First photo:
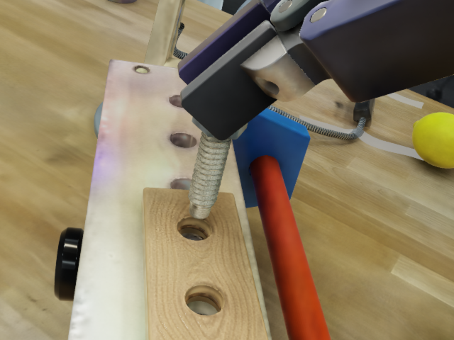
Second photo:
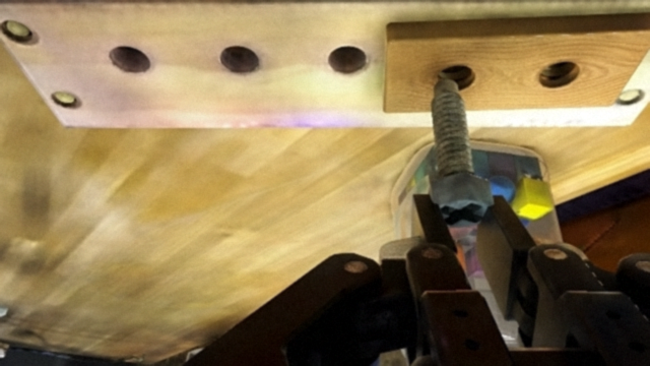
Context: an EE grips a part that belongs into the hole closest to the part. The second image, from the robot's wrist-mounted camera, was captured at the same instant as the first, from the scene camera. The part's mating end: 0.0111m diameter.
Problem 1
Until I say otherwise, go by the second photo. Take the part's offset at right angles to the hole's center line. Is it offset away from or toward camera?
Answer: Toward
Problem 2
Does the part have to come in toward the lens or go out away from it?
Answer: out
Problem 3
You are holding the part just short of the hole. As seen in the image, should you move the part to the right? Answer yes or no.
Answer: Yes
